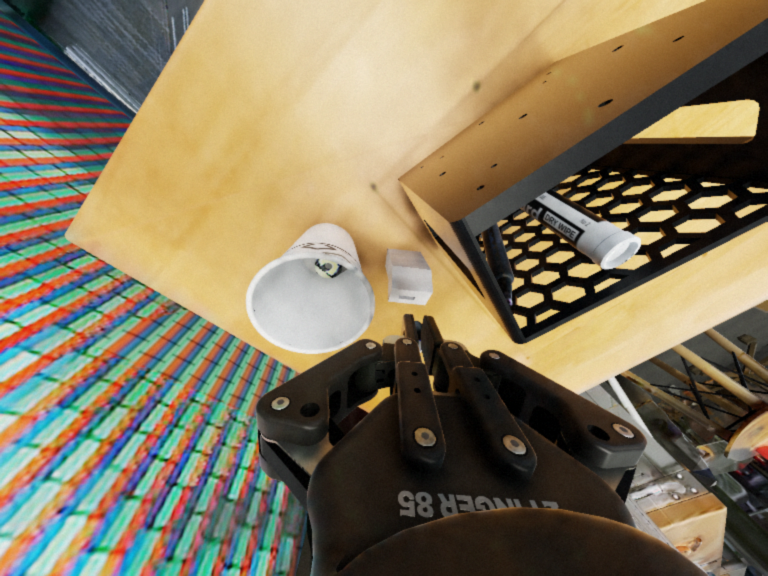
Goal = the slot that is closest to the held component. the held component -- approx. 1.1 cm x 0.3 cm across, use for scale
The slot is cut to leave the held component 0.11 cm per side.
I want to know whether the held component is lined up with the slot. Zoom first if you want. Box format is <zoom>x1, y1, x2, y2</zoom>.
<zoom>370, 250, 470, 350</zoom>
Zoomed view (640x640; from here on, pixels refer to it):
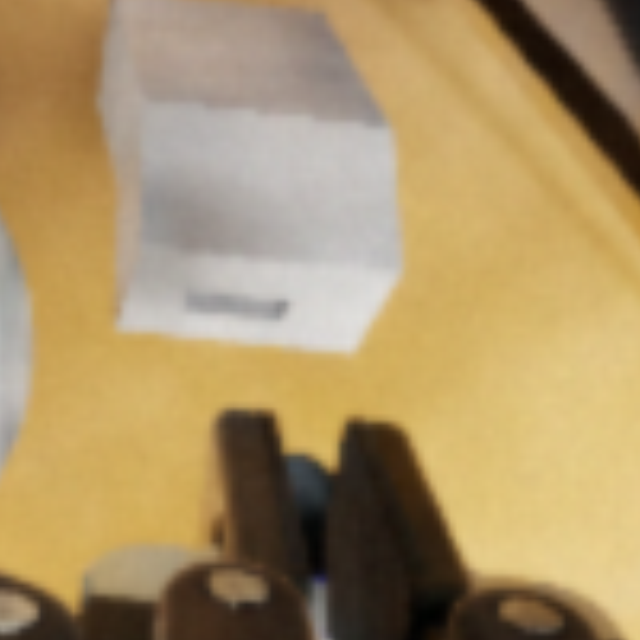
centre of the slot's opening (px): (235, 306)
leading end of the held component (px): (292, 457)
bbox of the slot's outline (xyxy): [180, 290, 290, 321]
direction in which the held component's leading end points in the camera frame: [0.11, -0.81, 0.58]
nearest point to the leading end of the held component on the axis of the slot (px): (236, 495)
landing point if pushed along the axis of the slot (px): (286, 261)

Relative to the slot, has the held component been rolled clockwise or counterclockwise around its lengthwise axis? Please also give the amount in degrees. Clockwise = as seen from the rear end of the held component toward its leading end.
Unclear from this view: somewhere between 16° clockwise and 15° counterclockwise. I'd look again from closer, or from another side.

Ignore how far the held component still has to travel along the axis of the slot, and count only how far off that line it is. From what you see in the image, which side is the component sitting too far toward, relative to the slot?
The right

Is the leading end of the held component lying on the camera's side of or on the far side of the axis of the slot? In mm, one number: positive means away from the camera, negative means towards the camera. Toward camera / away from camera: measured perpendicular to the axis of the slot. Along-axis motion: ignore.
-10.8

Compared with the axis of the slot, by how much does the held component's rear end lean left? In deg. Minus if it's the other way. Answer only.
4
